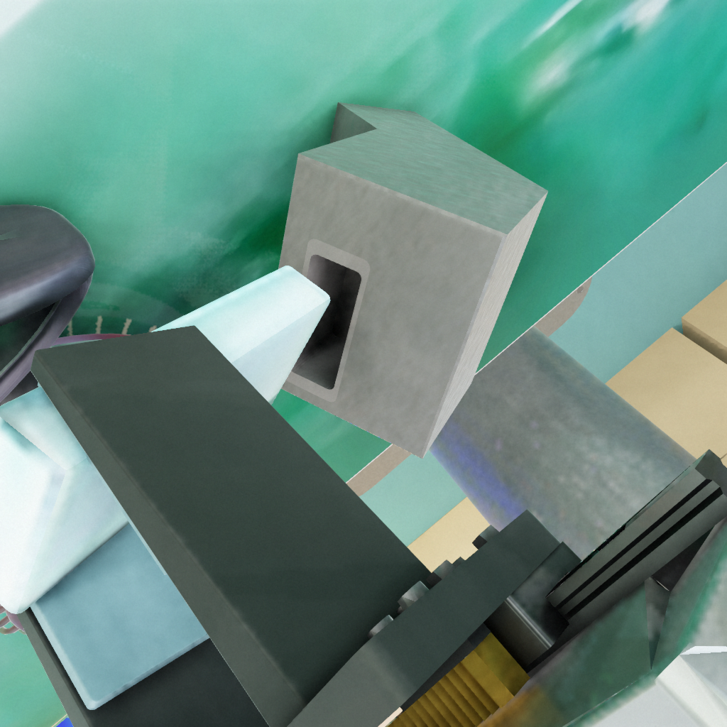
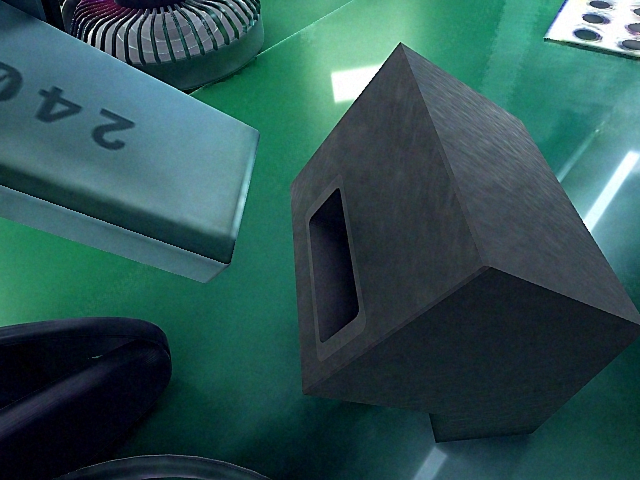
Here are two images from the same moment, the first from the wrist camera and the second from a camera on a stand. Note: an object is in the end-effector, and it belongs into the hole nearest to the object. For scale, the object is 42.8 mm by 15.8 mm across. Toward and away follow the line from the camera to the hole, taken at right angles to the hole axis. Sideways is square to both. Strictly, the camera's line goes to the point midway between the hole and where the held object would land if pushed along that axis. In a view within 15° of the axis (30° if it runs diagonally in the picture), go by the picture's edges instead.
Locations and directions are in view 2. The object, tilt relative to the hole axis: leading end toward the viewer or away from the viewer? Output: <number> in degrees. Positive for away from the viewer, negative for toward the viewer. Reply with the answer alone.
-2

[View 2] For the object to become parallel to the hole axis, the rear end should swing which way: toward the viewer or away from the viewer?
toward
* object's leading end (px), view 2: (237, 205)

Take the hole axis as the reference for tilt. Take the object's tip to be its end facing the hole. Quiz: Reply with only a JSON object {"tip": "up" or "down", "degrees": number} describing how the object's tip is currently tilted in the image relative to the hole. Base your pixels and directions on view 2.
{"tip": "down", "degrees": 3}
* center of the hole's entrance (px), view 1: (322, 325)
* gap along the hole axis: 29.1 mm
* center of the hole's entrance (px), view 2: (330, 259)
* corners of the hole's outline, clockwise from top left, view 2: (339, 185), (360, 314), (320, 345), (308, 220)
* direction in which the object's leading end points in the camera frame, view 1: [0.39, -0.37, 0.84]

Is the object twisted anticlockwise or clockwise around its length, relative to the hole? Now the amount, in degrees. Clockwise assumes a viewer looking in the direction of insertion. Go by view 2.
clockwise, 14°
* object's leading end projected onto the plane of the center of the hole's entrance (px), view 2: (327, 236)
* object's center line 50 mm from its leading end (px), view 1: (162, 417)
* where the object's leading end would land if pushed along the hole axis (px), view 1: (328, 302)
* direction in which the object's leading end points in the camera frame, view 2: [0.83, 0.35, 0.43]
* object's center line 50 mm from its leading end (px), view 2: (29, 118)
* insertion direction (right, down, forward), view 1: [0.42, -0.42, 0.80]
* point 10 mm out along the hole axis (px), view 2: (300, 250)

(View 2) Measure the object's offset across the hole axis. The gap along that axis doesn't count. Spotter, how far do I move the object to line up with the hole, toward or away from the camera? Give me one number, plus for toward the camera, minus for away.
+6.0 mm

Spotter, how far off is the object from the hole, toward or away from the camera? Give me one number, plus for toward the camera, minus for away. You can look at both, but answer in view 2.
-6.0 mm
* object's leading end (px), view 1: (279, 338)

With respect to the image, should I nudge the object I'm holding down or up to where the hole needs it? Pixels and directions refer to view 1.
down
